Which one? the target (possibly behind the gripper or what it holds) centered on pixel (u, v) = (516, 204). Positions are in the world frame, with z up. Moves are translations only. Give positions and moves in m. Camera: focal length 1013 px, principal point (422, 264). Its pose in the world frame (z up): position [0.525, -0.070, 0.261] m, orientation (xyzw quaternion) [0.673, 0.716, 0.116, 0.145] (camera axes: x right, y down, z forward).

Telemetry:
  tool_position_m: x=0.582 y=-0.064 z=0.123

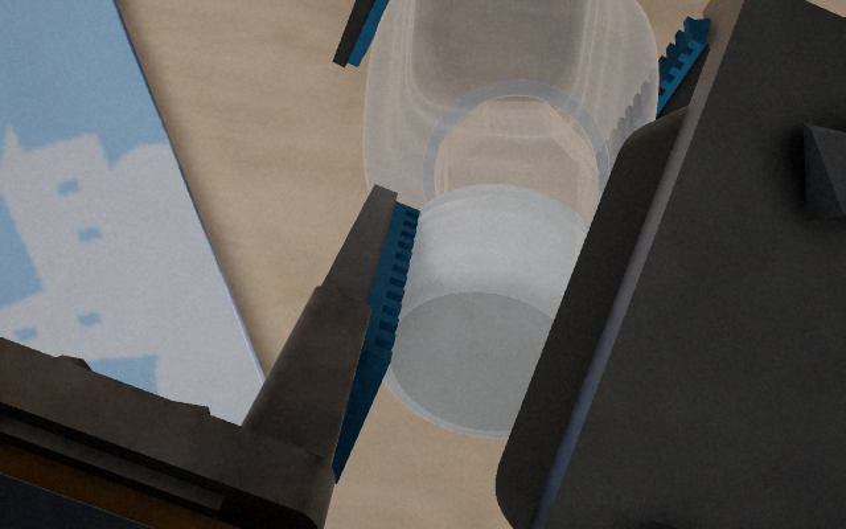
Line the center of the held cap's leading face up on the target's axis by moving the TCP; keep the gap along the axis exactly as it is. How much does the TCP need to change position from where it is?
x=-0.006 y=0.002 z=0.000

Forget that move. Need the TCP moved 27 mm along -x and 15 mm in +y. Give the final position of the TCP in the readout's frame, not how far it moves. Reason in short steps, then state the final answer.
Now at x=0.582 y=-0.064 z=0.123
Move by x=-0.027 y=0.015 z=0.000
x: 0.582 - 0.027 = 0.555
y: -0.064 + 0.015 = -0.049
z: 0.123 + 0.000 = 0.123
So: x=0.555 y=-0.049 z=0.123
